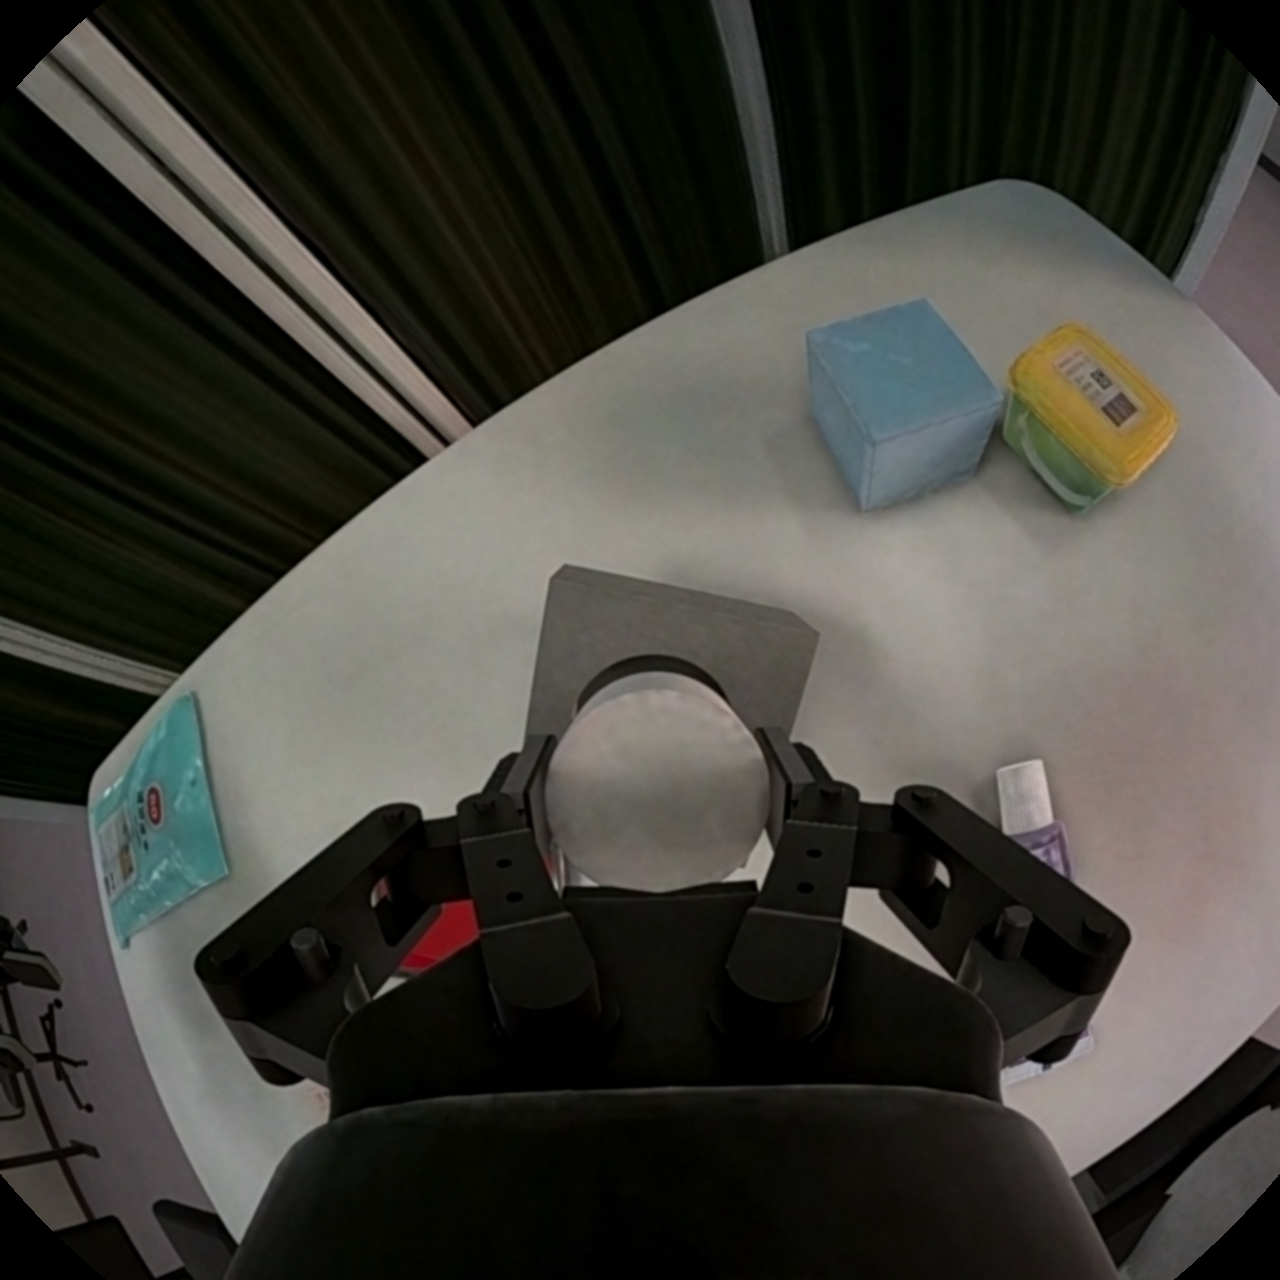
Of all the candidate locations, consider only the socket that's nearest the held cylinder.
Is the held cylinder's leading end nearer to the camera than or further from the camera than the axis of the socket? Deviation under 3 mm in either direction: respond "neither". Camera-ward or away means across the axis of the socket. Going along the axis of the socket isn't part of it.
Nearer
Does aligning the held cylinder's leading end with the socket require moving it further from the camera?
Yes
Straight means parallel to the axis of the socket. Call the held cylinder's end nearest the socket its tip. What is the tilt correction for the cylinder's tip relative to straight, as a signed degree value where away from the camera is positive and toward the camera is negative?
-11°
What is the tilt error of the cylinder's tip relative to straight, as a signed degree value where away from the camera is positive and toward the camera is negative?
+11°
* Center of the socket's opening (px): [652, 733]
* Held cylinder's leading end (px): [655, 761]
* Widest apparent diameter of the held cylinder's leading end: 180 px
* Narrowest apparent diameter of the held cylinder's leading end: 171 px
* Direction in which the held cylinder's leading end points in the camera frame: [0.01, -0.06, 1.00]
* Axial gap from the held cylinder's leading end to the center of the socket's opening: 34.3 mm
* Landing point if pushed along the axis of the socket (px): [653, 717]
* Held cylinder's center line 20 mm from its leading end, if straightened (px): [657, 794]
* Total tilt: 11 deg
